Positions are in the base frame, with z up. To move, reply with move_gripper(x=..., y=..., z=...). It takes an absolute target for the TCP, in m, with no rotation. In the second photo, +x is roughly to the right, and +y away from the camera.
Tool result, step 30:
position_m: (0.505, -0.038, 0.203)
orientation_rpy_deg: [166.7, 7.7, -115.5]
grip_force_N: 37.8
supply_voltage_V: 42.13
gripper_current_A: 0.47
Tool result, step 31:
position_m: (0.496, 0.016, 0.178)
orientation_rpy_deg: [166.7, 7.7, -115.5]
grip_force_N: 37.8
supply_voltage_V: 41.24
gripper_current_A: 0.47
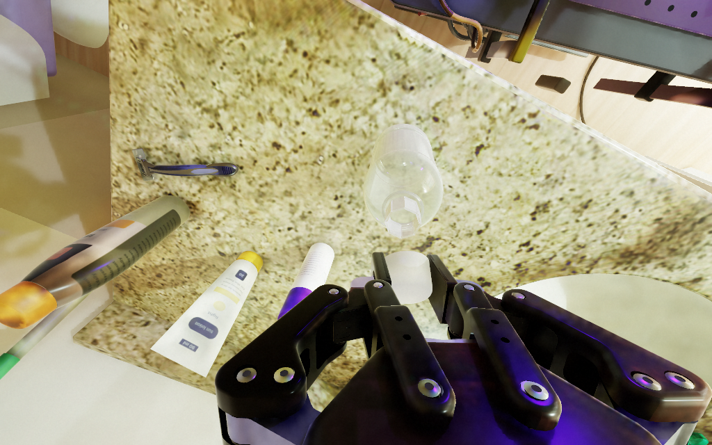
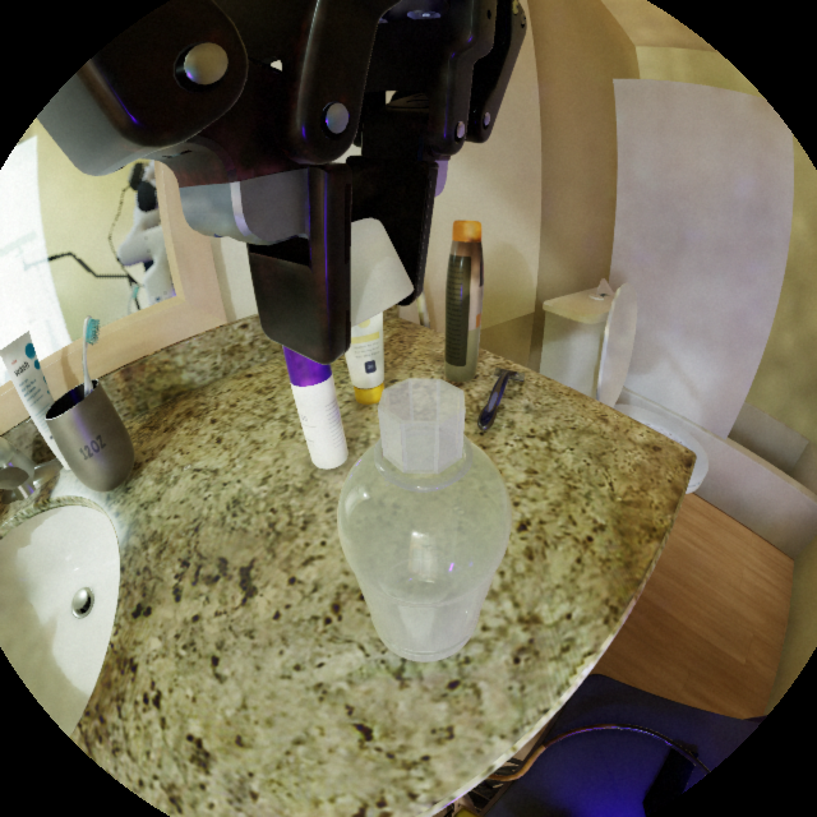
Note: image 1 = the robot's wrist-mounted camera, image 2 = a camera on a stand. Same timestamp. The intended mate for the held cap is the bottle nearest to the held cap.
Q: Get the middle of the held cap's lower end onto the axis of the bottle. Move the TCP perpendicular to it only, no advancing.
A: move_gripper(x=0.510, y=0.012, z=0.178)
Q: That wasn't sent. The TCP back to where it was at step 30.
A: move_gripper(x=0.505, y=-0.038, z=0.203)
